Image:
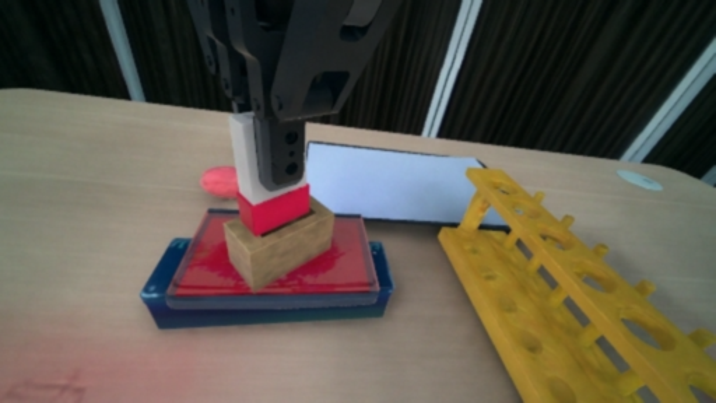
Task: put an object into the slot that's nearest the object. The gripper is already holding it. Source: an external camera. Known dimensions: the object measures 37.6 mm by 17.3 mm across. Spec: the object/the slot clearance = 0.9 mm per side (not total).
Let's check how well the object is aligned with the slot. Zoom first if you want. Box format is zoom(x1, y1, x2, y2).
zoom(170, 170, 320, 320)
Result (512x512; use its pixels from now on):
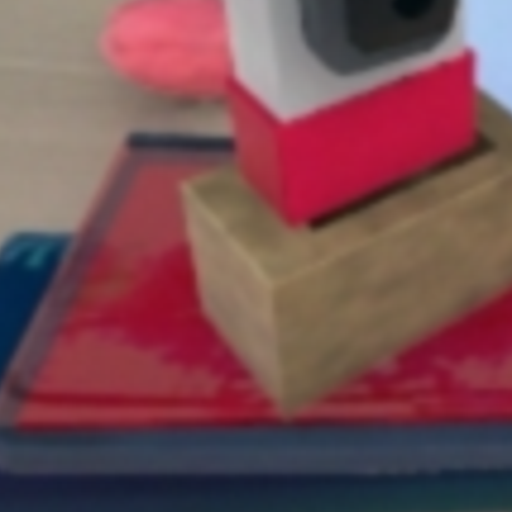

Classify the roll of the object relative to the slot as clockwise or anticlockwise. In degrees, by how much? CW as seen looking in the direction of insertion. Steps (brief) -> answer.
Across its lower end, its midline runs from x=264, y=202 to x=448, y=122
Matched to the slot, that would run from x=264, y=203 to x=448, y=122
So it's rolled about 0°
Answer: 0 degrees

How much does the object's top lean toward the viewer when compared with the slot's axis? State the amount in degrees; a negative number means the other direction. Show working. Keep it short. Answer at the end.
If it were straight, the object would be seen about 51° from end-on
It's seen about 50° from end-on
Its top leans 51 - 50 = 1° toward the viewer, so its lower end points away from the viewer
Answer: 1

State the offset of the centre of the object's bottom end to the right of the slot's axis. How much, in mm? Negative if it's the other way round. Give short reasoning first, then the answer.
Lower end at x=363, y=159, slot at x=383, y=159
Gap along the axis ≈ 1.7 mm
Pushed straight in, it lands at x=363, y=167
Its miss has a component of 20.5 px to the left
Scale that way ≈ 5.67 px/mm
Offset = 20.5 / 5.67 = 3.6 mm
Answer: -3.6

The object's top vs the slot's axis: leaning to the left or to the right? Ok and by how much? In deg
left, 2 degrees

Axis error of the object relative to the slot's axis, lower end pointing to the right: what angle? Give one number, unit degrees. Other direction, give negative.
2
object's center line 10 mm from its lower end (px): x=359, y=116
